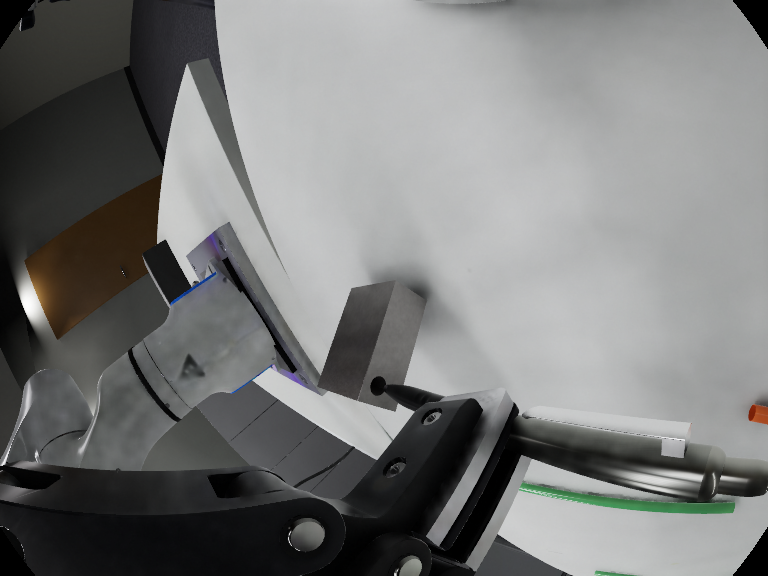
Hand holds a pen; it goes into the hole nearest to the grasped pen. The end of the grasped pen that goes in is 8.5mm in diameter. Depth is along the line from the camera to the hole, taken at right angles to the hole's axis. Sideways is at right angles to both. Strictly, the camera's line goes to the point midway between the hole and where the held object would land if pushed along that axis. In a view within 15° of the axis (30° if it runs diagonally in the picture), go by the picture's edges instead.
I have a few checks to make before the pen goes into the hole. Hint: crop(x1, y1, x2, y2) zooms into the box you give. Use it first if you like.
crop(330, 330, 450, 450)
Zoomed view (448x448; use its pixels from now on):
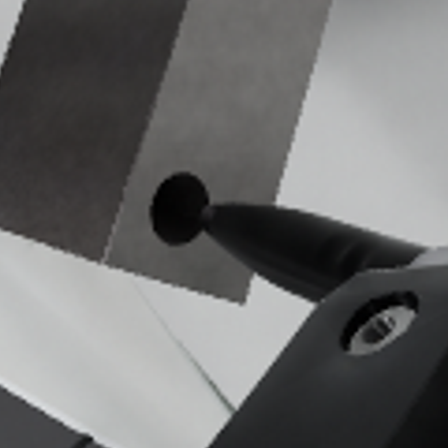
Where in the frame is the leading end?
(211, 218)
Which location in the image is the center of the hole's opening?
(180, 209)
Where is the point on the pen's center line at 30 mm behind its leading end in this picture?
(328, 262)
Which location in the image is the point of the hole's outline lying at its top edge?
(189, 173)
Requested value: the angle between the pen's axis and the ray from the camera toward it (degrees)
24.1 deg
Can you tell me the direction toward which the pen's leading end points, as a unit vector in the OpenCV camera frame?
[-0.37, 0.15, 0.92]
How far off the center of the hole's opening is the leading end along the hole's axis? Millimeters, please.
9 mm
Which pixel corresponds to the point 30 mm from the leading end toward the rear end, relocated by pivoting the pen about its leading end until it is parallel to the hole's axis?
(399, 257)
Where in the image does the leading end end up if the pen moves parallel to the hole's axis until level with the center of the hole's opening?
(168, 208)
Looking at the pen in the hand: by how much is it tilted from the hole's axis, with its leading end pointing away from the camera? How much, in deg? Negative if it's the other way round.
17.0
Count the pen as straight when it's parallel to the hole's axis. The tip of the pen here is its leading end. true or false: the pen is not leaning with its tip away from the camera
false
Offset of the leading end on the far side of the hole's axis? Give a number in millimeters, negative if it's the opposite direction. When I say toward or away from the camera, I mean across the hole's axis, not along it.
-2
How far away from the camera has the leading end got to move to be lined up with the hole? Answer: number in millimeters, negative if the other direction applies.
2
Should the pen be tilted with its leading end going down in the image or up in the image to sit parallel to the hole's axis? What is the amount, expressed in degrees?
down, 3.5 deg
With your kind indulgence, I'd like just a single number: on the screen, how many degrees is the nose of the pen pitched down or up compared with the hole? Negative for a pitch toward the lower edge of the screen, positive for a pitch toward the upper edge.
+3.5°
